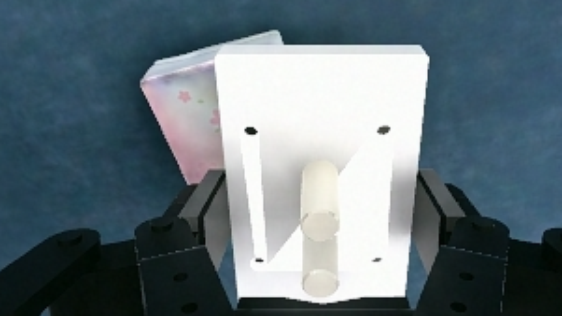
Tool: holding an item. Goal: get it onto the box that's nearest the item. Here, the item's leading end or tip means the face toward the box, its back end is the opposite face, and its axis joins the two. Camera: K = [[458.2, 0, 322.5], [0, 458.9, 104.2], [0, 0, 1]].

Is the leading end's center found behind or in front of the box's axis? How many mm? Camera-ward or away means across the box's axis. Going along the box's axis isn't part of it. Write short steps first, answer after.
Leading end at (321, 185), box at (241, 150)
Gap along the axis ≈ 24.8 mm
Pushed straight on, it lands at (320, 148)
Its miss has a component of 11.0 px toward the viewer
Scale that way ≈ 2.25 px/mm
Offset = 11.0 / 2.25 = 4.9 mm
Final answer: 4.9 mm in front
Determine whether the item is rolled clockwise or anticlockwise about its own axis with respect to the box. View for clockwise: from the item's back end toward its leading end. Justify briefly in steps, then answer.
Across its leading end, its midline runs from (233, 185) to (408, 185)
Matched to the box, that would run from (238, 205) to (407, 165)
So it's rolled about 16° clockwise
Final answer: clockwise
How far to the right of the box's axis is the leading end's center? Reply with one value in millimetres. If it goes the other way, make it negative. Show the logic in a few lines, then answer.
Leading end at (321, 185), box at (241, 150)
Gap along the axis ≈ 24.8 mm
Pushed straight on, it lands at (320, 148)
Its miss has a component of 78.1 px to the right
Scale that way ≈ 2.6 px/mm
Offset = 78.1 / 2.6 = 30.0 mm
Final answer: 30.0
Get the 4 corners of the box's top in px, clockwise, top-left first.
(136, 82), (276, 44), (331, 209), (211, 238)
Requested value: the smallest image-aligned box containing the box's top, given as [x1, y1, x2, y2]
[136, 44, 331, 238]
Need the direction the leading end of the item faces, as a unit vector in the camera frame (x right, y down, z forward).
[-0.01, -0.41, 0.91]
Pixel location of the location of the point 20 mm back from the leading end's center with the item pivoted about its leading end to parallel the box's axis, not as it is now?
(322, 224)
